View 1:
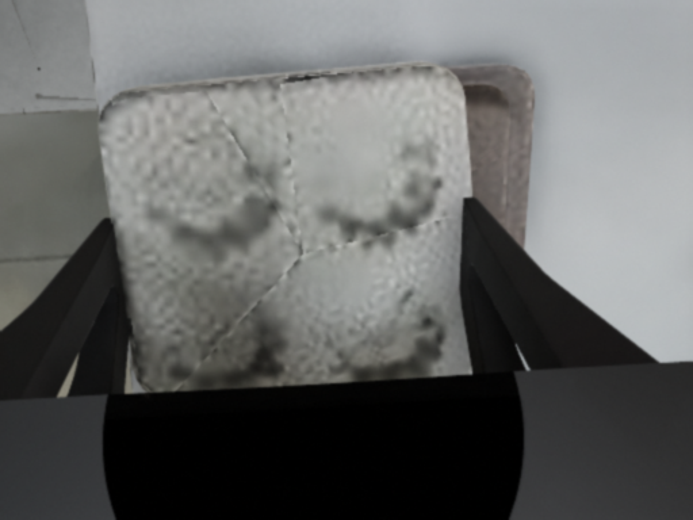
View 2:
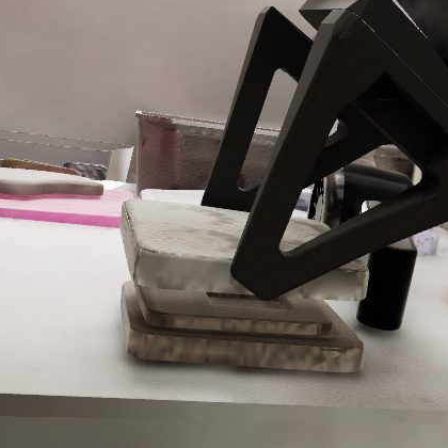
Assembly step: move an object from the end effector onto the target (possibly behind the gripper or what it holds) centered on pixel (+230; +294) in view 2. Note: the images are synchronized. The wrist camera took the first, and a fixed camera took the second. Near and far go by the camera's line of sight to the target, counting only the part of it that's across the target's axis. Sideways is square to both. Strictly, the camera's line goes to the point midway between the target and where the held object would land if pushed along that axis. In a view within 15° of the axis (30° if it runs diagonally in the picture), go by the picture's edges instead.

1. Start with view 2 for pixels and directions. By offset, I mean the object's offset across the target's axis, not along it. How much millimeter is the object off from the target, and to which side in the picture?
3.0 mm to the right
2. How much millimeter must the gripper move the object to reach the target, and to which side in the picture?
3.0 mm to the left
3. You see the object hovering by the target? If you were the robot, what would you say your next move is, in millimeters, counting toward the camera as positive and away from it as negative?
-25.9 mm
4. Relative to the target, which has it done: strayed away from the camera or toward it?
toward
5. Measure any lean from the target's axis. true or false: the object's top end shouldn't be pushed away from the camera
false
